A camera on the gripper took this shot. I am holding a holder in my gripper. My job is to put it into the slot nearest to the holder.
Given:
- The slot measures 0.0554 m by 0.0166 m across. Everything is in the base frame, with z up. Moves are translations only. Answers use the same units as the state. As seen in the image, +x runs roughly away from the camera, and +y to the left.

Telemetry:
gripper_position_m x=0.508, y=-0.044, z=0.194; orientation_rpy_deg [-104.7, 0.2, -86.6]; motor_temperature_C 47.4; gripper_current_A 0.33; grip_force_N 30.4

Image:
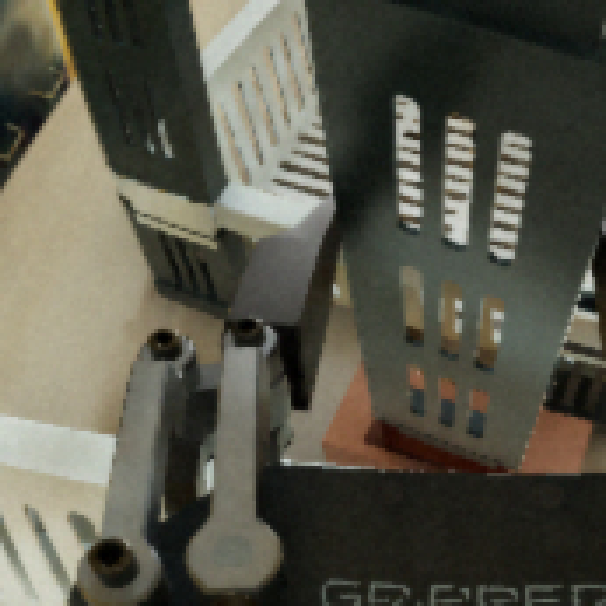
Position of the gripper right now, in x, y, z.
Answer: x=0.508, y=-0.044, z=0.194
